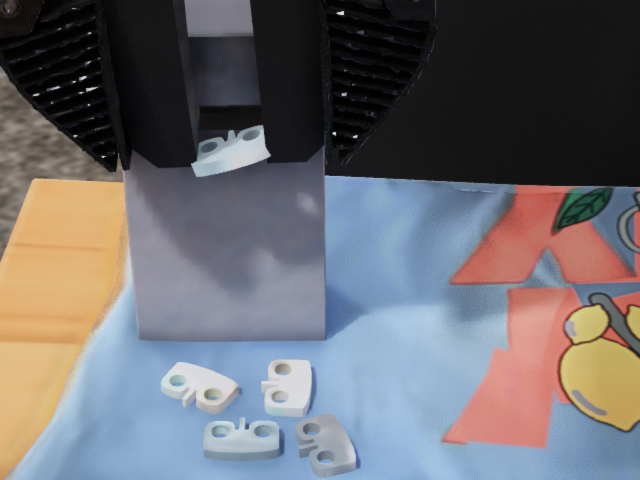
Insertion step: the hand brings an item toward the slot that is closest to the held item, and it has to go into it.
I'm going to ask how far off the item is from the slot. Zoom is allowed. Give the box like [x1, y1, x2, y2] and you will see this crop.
[140, 30, 360, 250]
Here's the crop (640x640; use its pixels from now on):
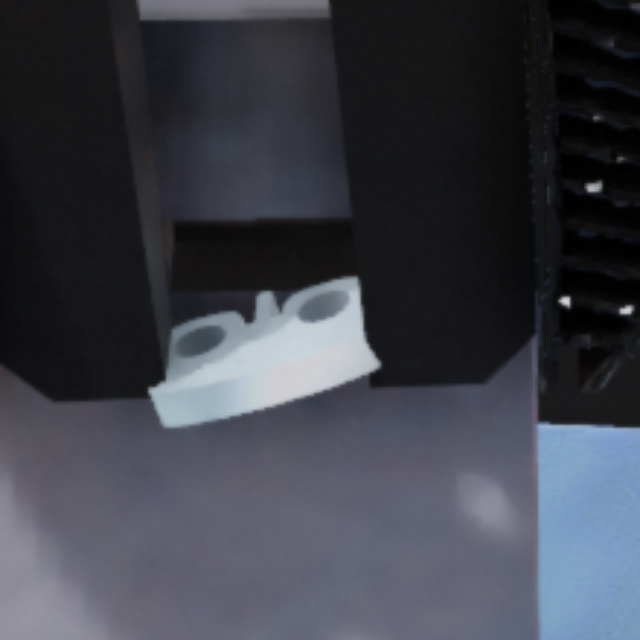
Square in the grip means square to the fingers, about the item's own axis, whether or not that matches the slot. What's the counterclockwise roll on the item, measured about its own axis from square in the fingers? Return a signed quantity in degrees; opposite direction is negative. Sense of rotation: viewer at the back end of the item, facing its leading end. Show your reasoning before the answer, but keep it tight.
Across its leading end, its midline runs from (189, 331) to (354, 285)
Square in the fingers, that would run from (184, 312) to (359, 305)
So it's rolled about 15° counterclockwise
=> 15
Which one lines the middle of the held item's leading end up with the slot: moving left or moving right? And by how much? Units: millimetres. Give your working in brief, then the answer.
Leading end at (271, 308), slot at (301, 254)
Gap along the axis ≈ 8.0 mm
Pushed straight in, it lands at (275, 253)
Its miss has a component of 25.7 px left
Scale that way ≈ 12.52 px/mm
Offset = 25.7 / 12.52 = 2.1 mm
=> 2.1 mm right
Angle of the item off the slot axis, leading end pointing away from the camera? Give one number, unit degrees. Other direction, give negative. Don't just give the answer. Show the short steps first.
Leading end at (271, 308)
10 mm back along its center line: (265, 373)
If it were straight, that would be at (267, 379)
The difference has a component of 6.1 px towards the camera
At about 10.73 px/mm, that's 6.1 / 10.73 = 0.6 mm
Its back end leans asin(0.6 / 10) = 3° that way, so its leading end points away from the camera
=> 3
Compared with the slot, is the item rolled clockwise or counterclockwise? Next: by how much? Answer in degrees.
17° counterclockwise
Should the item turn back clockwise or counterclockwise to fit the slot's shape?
clockwise
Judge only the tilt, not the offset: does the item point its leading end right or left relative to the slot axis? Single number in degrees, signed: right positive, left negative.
1
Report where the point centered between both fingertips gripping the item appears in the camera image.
(268, 346)
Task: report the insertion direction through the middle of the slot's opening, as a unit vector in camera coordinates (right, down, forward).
[-0.01, -0.60, 0.80]
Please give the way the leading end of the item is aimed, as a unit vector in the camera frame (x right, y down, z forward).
[0.01, -0.55, 0.83]
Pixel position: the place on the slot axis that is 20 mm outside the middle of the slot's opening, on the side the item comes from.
(293, 396)
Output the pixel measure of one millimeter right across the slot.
12.5
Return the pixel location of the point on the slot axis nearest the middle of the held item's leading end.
(298, 309)
